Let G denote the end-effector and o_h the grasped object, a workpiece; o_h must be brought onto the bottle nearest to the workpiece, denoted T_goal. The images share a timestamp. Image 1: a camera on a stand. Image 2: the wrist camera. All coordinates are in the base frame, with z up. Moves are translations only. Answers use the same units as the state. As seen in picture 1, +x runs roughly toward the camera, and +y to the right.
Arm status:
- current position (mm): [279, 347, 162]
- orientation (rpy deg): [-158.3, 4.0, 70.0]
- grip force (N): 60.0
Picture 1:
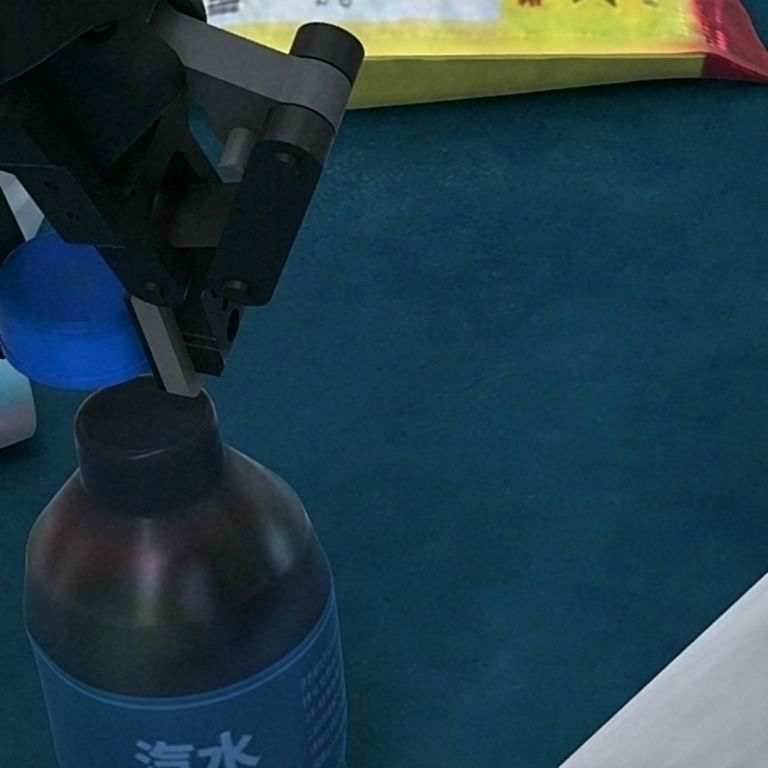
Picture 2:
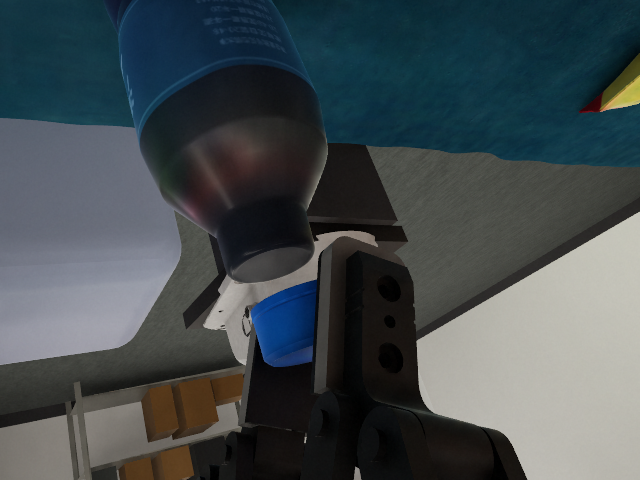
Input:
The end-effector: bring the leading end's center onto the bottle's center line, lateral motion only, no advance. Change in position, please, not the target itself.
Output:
[6, 9, 0]
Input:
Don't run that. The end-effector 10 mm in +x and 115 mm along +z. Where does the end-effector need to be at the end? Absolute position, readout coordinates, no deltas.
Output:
[289, 347, 277]
